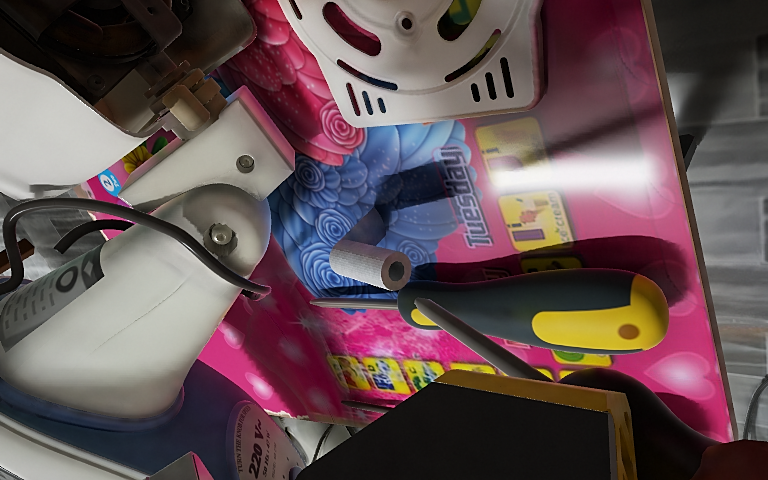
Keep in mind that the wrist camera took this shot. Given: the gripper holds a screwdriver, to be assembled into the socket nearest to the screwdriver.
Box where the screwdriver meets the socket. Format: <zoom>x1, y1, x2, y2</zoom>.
<zoom>330, 230, 470, 370</zoom>
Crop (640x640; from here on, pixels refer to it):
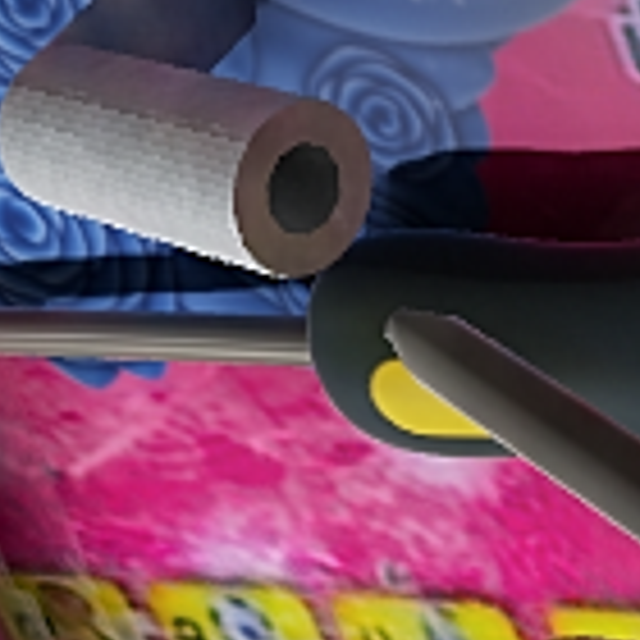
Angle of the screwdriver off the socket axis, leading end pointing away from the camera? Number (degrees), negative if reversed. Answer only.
+10
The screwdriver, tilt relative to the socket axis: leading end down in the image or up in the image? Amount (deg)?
Up, 9°
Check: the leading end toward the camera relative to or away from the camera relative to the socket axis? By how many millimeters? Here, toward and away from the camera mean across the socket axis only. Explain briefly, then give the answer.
Leading end at [401, 325], socket at [304, 189]
Gap along the axis ≈ 18.7 mm
Pushed straight in, it lands at [267, 282]
Its miss has a component of 9.2 px toward the camera
Scale that way ≈ 8.35 px/mm
Offset = 9.2 / 8.35 = 1.1 mm
Answer: Toward, 1.1 mm
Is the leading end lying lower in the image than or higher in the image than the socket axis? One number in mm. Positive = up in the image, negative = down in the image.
-9.2
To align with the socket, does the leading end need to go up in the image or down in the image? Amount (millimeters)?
Up, 9.2 mm
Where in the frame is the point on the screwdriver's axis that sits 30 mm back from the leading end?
[590, 455]
